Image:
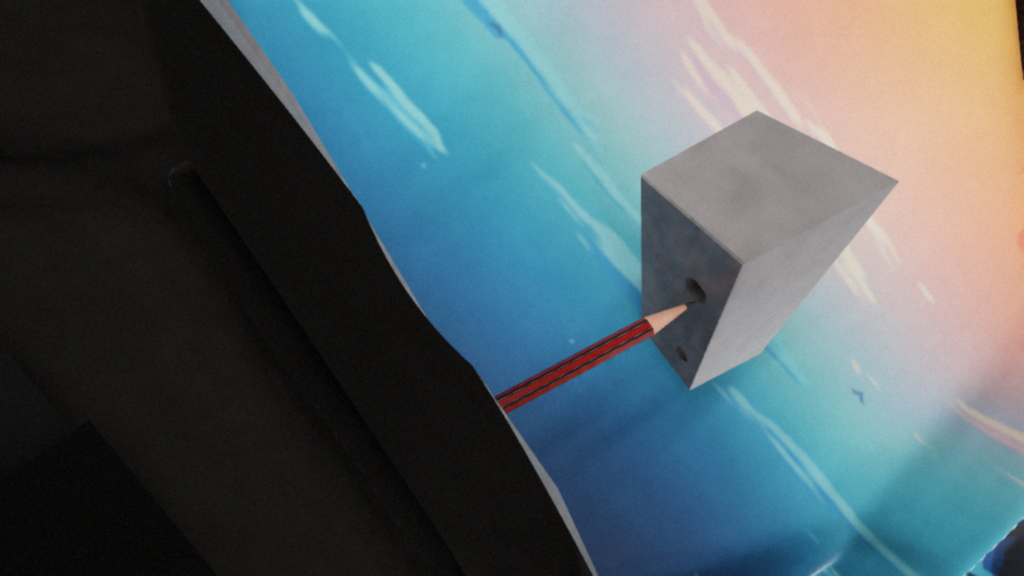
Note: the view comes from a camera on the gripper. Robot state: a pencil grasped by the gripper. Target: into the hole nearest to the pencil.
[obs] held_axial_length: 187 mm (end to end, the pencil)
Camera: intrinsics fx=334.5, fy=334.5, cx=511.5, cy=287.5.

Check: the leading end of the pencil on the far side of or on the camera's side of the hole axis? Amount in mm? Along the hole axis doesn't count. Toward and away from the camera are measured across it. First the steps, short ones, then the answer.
Leading end at (695, 301), hole at (695, 290)
Gap along the axis ≈ 1.1 mm
Pushed straight in, it lands at (698, 299)
Its miss has a component of 2.8 px away from the camera
Scale that way ≈ 1.17 px/mm
Offset = 2.8 / 1.17 = 2.4 mm
Answer: far side, 2.4 mm
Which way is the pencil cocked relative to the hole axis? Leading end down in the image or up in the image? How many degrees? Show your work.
Leading end at (695, 301)
50 mm back along its center line: (572, 366)
If it were straight, that would be at (572, 366)
The difference has a component of 0.1 px up in the image
At about 2.86 px/mm, that's 0.1 / 2.86 = 0.0 mm
Its rear end leans asin(0.0 / 50) = 0° that way
Answer: 0 degrees
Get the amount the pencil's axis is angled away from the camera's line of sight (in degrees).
68 degrees
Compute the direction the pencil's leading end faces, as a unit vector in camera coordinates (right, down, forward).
[0.88, -0.48, -0.03]
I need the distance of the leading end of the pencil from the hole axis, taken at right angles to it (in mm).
4.0 mm
